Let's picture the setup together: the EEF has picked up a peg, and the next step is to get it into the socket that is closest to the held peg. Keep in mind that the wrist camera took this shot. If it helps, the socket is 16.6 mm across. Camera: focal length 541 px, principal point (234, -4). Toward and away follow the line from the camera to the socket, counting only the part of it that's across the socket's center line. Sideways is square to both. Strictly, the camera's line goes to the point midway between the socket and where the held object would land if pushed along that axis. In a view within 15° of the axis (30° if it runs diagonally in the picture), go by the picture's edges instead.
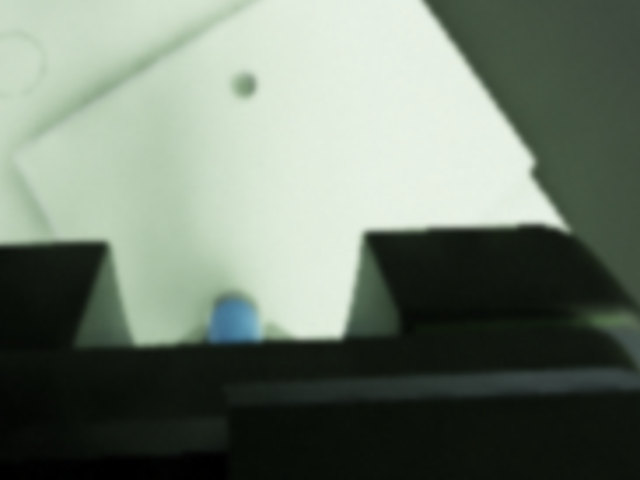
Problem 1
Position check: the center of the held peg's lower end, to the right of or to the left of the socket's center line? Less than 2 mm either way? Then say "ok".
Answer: ok

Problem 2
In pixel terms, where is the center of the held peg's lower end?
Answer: (234, 326)

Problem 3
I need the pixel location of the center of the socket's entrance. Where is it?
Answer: (234, 319)

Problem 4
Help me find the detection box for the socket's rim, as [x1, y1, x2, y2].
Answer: [207, 290, 260, 349]

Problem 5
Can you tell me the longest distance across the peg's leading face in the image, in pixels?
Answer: 58

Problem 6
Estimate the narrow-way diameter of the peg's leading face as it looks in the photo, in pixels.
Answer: 52

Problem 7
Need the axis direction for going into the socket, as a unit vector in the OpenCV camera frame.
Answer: [-0.15, 0.22, 0.96]

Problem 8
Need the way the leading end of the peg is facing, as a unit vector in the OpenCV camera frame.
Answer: [-0.01, 0.22, 0.98]

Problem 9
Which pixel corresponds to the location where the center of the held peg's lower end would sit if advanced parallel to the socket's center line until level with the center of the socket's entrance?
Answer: (232, 320)
